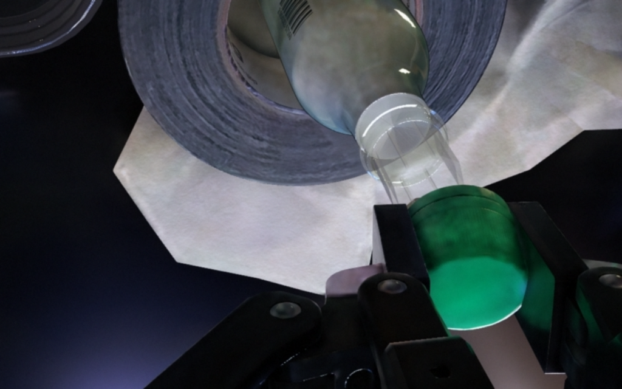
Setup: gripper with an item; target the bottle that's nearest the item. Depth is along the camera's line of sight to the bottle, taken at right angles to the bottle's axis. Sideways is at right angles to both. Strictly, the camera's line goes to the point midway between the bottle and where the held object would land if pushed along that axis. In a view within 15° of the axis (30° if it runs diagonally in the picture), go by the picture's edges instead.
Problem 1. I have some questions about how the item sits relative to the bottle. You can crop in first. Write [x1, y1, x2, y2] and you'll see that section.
[270, 40, 610, 380]
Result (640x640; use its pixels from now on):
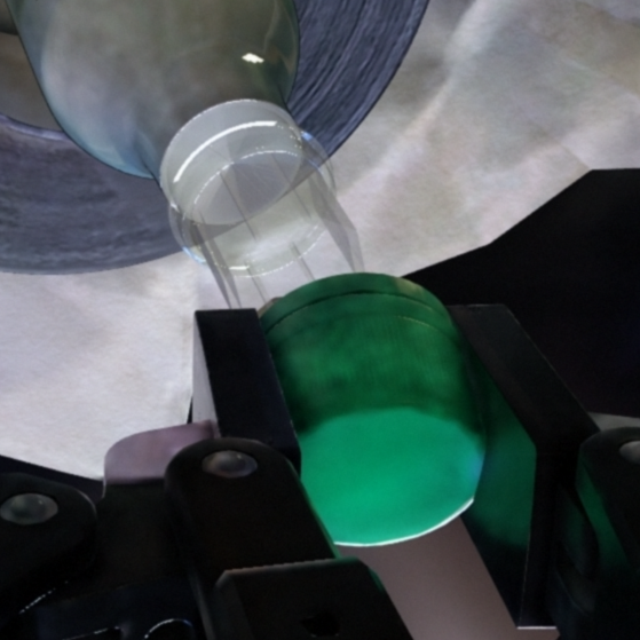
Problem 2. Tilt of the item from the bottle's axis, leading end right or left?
Right
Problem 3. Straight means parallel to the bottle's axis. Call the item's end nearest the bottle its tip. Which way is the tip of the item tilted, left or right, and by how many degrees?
Right, 12 degrees
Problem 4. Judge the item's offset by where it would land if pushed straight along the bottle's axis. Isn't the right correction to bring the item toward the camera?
No
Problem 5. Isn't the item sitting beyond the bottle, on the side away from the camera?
No
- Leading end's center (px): (348, 349)
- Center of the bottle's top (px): (295, 277)
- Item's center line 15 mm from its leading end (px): (368, 441)
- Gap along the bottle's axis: 24.6 mm
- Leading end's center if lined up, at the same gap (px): (360, 394)
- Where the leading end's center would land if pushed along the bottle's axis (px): (282, 233)
